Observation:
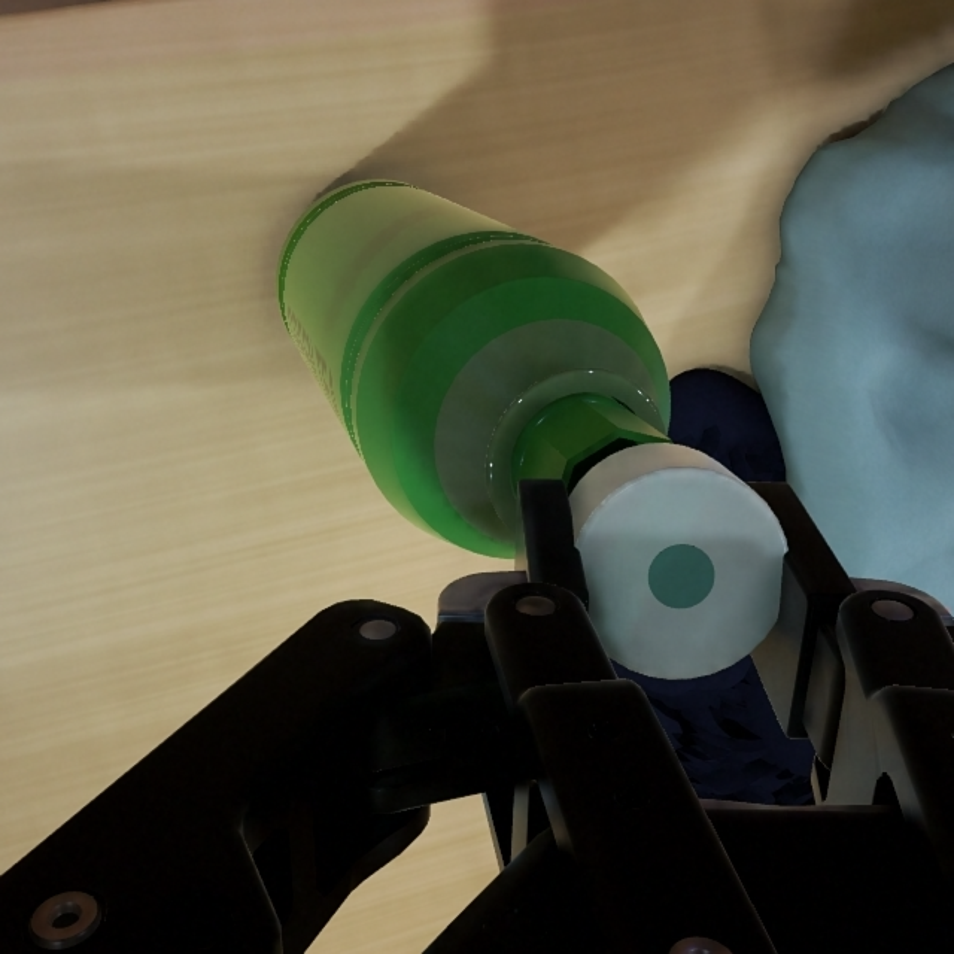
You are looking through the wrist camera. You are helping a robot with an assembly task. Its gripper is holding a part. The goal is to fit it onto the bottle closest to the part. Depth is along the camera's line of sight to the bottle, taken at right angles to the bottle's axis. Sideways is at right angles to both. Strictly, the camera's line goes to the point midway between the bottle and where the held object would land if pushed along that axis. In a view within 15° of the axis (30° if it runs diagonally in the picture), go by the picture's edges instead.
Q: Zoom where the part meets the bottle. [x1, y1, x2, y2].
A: [440, 340, 780, 680]
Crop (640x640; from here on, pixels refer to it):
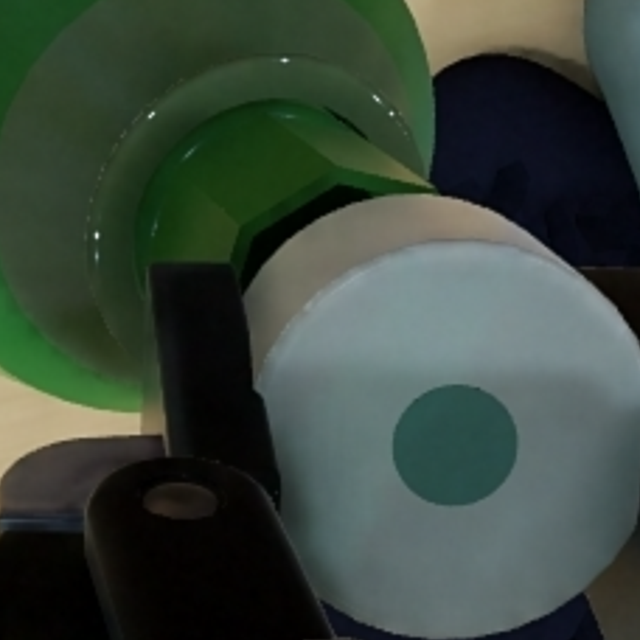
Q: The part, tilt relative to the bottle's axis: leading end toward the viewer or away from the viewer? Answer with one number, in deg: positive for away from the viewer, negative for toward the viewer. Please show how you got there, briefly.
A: If it were straight, the part would be seen about 34° from end-on
It's seen about 17° from end-on
Its rear end leans 34 - 17 = 17° toward the viewer, so its leading end points away from the viewer
=> 17
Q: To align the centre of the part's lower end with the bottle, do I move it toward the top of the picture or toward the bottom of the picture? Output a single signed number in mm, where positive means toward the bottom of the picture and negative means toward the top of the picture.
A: -0.9
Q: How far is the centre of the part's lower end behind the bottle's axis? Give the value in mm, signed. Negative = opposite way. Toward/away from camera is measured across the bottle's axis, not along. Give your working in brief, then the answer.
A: Leading end at (405, 374), bottle at (343, 304)
Gap along the axis ≈ 9.8 mm
Pushed straight on, it lands at (357, 330)
Its miss has a component of 27.6 px away from the viewer
Scale that way ≈ 10.04 px/mm
Offset = 27.6 / 10.04 = 2.7 mm
=> 2.7
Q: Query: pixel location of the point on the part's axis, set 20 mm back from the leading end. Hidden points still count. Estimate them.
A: (453, 443)
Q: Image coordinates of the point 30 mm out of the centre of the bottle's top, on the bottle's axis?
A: (508, 451)
